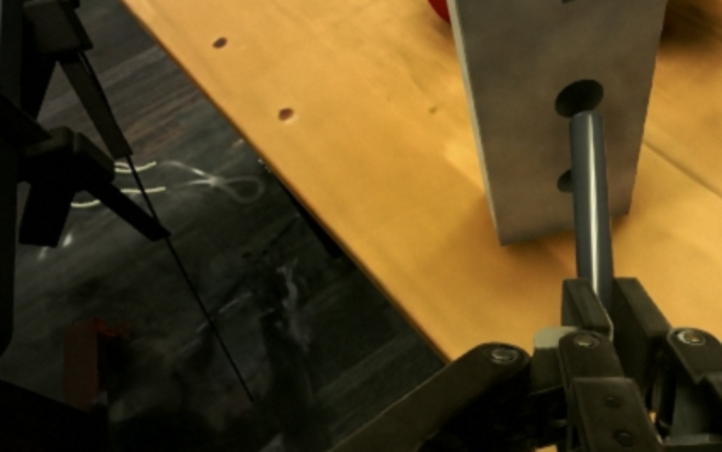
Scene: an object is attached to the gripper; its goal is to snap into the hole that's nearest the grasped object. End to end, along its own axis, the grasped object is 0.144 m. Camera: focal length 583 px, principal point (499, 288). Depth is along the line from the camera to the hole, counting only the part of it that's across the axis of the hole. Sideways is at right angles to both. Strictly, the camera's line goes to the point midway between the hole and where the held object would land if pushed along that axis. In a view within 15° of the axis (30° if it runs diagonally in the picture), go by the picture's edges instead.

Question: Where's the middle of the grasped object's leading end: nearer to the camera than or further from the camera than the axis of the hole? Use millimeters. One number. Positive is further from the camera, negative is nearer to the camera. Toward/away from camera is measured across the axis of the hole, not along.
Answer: -3.6
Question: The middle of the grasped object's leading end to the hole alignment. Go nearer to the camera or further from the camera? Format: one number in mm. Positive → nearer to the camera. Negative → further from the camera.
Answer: -3.6
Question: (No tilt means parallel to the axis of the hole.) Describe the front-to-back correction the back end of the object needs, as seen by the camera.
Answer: Leaning toward the camera
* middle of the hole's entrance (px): (579, 99)
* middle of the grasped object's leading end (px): (586, 117)
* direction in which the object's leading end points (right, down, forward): [-0.02, -0.97, 0.25]
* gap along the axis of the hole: 11.3 mm
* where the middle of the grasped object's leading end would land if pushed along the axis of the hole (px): (576, 92)
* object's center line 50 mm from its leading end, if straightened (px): (638, 243)
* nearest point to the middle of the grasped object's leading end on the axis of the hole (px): (589, 123)
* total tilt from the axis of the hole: 18 degrees
